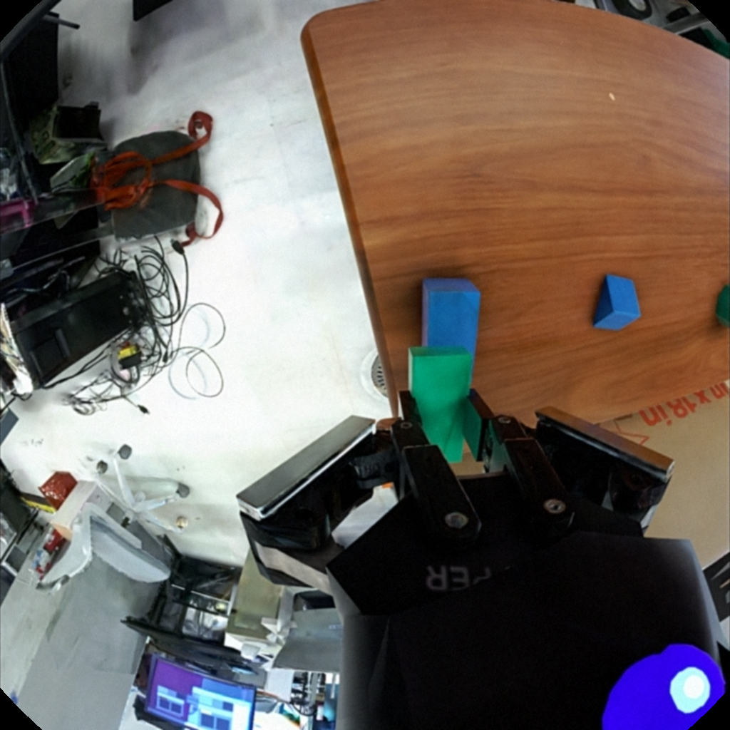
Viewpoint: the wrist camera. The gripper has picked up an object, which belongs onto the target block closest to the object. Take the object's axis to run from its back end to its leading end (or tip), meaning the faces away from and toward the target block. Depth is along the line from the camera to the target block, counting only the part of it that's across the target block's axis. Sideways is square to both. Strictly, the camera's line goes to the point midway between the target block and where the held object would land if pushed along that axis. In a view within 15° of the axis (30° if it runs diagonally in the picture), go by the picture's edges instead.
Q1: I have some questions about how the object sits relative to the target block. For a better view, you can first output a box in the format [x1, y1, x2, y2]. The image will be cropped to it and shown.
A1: [340, 260, 590, 510]
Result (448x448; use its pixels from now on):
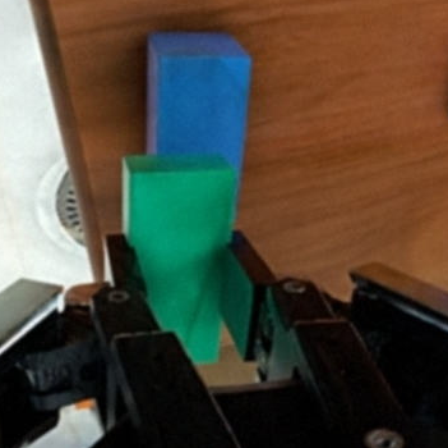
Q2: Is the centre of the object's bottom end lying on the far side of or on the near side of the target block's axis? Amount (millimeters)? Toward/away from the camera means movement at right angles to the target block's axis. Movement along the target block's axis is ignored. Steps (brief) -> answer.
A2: Leading end at (169, 252), target block at (201, 145)
Gap along the axis ≈ 30.0 mm
Pushed straight on, it lands at (157, 201)
Its miss has a component of 39.2 px to the far side
Scale that way ≈ 2.68 px/mm
Offset = 39.2 / 2.68 = 14.6 mm
Answer: far side, 14.6 mm
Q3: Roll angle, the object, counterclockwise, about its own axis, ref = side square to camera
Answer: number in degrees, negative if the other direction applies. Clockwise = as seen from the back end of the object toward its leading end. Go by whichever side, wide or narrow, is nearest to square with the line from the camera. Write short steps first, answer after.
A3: Across its leading end, its midline runs from (121, 254) to (215, 250)
Square to the camera, that would run from (124, 270) to (213, 234)
So it's rolled about 22° clockwise
Answer: -22
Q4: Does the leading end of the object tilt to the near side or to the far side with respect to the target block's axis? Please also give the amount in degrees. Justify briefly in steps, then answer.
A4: If it were straight, the object would be seen about 36° from end-on
It's seen about 28° from end-on
Its back end leans 36 - 28 = 8° to the near side, so its leading end points to the far side
Answer: far side, 8 degrees
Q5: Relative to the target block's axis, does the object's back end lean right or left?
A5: right
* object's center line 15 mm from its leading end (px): (178, 277)
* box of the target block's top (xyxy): [152, 55, 252, 225]
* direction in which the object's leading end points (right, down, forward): [0.01, -0.34, 0.94]
